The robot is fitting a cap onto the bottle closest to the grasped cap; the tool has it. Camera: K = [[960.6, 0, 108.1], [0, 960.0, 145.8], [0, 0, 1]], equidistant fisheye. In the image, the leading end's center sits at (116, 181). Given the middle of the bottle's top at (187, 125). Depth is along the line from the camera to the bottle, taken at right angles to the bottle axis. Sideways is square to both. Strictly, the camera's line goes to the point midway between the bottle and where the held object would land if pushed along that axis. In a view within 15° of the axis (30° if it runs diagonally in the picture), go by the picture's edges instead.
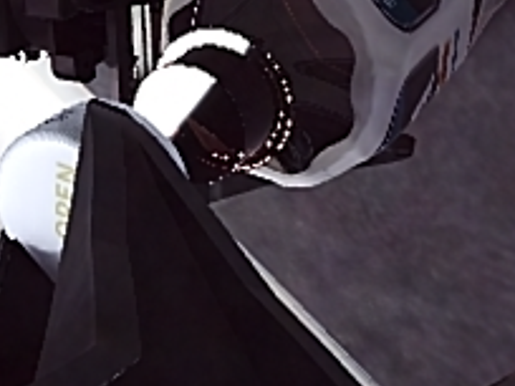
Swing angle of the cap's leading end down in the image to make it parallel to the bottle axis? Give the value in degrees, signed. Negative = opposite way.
0
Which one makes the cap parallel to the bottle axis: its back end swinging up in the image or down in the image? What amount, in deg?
0°
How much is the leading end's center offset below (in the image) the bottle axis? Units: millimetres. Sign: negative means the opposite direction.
0
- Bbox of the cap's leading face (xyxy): [45, 98, 192, 259]
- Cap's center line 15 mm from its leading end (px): (64, 218)
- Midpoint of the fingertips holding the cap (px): (81, 174)
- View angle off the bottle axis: 37°
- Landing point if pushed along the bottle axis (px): (188, 127)
